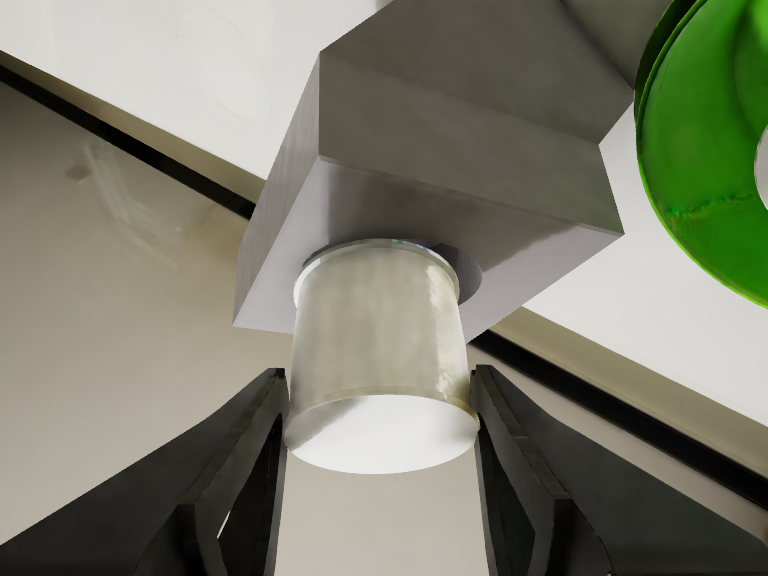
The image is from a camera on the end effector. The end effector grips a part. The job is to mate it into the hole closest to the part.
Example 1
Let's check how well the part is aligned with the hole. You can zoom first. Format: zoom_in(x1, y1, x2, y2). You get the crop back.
zoom_in(150, 90, 600, 540)
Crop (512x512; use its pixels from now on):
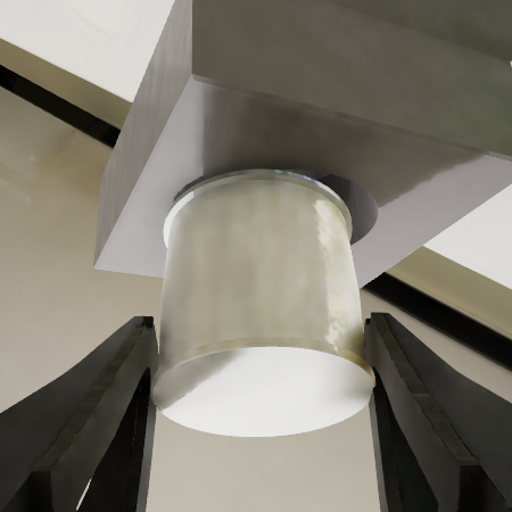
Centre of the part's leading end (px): (258, 231)
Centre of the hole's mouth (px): (279, 223)
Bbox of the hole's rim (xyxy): [180, 169, 378, 264]
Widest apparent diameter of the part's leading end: 187 px
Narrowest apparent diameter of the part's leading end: 114 px
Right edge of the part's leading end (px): (351, 226)
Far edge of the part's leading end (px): (261, 282)
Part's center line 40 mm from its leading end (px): (262, 374)
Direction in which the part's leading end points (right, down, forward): [-0.03, -0.79, 0.62]
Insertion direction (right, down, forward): [-0.05, -0.88, 0.47]
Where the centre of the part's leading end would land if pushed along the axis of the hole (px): (257, 216)
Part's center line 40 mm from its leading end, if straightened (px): (265, 384)
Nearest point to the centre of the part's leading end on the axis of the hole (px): (280, 237)

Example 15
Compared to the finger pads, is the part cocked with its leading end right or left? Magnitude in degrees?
Left, 1°

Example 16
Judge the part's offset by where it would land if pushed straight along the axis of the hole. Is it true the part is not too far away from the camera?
Yes

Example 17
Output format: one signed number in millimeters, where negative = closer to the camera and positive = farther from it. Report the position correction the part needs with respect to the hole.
4.4

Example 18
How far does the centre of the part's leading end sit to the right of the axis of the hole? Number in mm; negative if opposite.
-5.8

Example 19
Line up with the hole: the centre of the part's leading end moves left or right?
Right

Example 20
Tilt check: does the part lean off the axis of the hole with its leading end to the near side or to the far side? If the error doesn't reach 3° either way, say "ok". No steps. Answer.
Far side

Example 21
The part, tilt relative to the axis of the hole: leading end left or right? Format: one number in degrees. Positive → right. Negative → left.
0

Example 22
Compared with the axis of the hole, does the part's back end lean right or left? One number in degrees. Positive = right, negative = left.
0
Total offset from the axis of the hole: 7.3 mm
